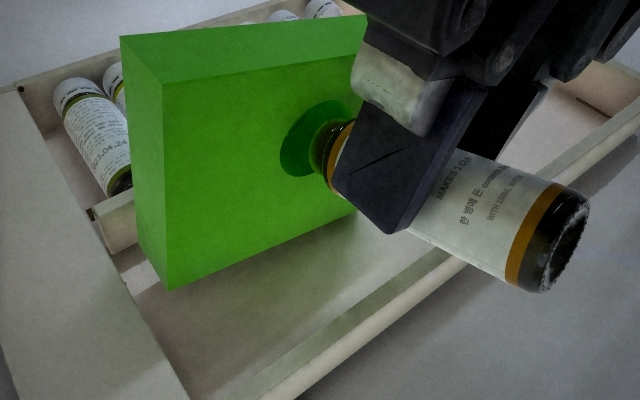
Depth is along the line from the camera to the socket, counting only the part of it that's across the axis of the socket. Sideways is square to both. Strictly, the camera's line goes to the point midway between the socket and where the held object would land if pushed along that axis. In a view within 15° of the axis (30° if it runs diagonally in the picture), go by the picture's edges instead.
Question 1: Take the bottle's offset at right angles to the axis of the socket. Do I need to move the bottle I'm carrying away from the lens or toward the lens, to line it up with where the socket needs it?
I need to move it away from the lens.
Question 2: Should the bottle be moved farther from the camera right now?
Yes
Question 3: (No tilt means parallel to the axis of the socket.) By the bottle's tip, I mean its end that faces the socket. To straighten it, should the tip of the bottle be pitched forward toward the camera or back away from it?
The tip should be pitched forward toward the camera.
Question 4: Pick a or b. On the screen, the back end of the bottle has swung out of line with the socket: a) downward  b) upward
b
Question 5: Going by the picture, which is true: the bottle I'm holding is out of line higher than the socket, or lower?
higher
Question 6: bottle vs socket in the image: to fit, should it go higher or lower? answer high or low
low
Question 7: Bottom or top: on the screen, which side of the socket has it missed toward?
top
